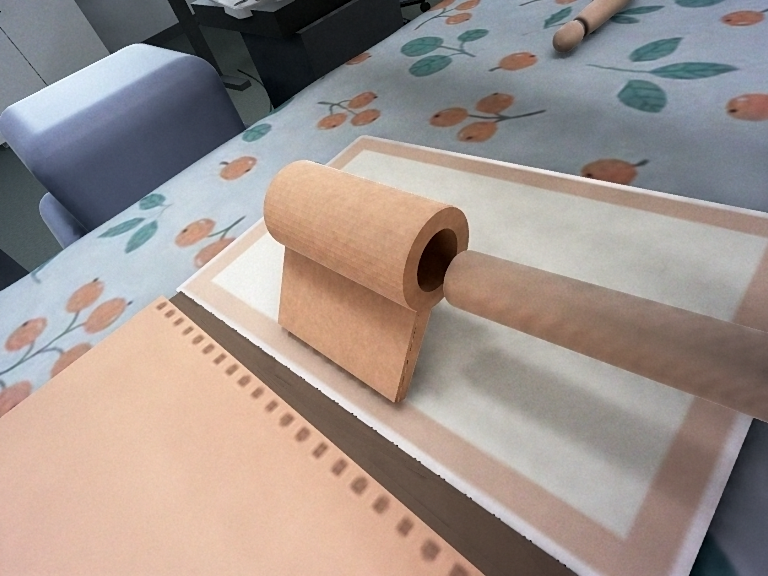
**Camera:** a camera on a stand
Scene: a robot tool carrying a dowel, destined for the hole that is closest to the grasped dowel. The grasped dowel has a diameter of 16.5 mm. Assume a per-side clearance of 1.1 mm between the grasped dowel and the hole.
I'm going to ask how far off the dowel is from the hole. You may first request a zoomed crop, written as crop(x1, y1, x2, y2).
crop(410, 110, 750, 450)
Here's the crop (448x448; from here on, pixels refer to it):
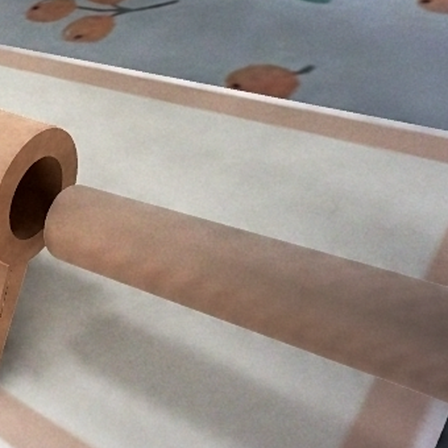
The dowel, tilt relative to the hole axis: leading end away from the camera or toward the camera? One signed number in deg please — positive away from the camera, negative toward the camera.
-1
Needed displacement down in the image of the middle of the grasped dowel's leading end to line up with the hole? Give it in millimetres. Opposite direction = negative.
-2
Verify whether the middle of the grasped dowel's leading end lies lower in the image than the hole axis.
Yes
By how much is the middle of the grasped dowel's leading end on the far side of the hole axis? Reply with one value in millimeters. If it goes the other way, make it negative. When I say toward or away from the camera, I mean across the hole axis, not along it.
+4
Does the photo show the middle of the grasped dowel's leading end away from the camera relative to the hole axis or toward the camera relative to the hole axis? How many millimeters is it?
4 mm away
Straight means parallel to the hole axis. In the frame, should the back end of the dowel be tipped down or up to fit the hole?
down
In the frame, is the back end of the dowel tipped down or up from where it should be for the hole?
up
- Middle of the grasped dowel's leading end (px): (53, 217)
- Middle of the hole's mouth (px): (37, 198)
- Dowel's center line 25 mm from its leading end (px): (166, 253)
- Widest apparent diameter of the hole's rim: 89 px
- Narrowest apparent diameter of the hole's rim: 44 px
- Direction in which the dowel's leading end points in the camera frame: [-0.78, -0.30, 0.55]
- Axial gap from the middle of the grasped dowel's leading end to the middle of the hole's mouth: 3 mm
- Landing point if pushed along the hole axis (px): (40, 211)
